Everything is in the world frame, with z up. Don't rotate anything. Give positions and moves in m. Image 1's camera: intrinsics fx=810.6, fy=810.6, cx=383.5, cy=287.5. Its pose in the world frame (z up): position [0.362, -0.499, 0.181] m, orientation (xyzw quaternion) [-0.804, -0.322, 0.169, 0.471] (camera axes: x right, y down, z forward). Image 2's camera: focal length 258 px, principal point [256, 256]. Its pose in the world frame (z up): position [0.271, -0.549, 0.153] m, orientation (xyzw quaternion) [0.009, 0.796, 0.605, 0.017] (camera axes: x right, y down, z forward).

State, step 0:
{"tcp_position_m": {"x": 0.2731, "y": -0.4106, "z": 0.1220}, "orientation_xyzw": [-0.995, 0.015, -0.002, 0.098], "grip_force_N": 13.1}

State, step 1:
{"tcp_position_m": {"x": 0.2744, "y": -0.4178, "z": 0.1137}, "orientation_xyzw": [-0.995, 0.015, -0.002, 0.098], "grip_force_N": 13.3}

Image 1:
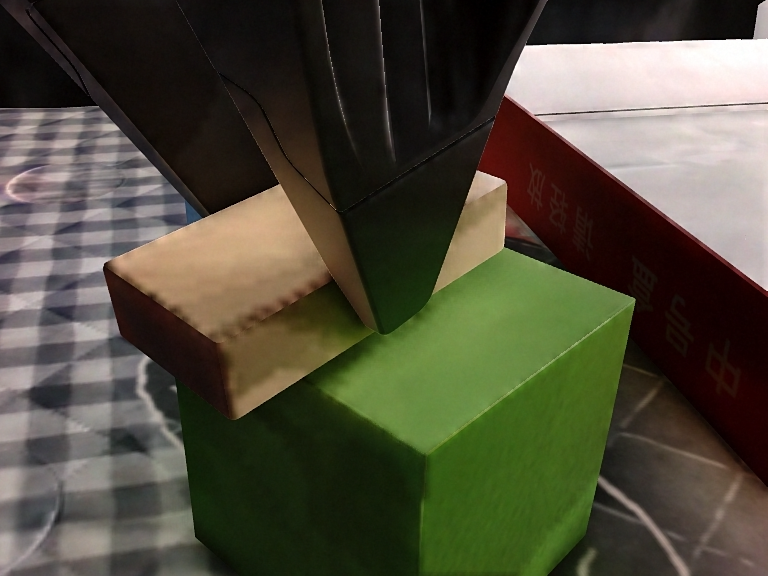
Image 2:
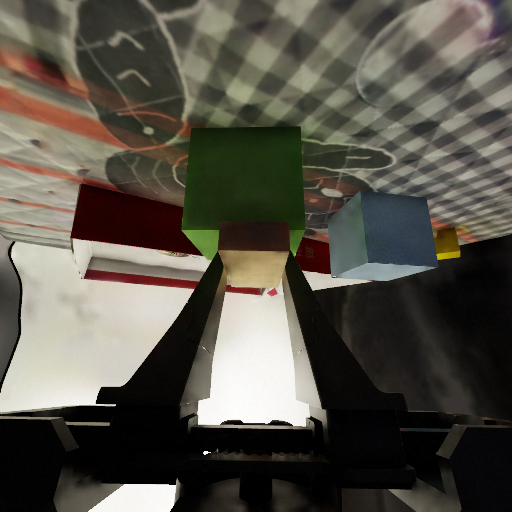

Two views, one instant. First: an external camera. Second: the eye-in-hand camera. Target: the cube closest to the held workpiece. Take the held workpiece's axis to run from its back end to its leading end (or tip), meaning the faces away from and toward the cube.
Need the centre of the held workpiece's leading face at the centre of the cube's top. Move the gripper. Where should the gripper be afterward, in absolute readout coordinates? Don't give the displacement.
{"x": 0.2797, "y": -0.4036, "z": 0.1093}
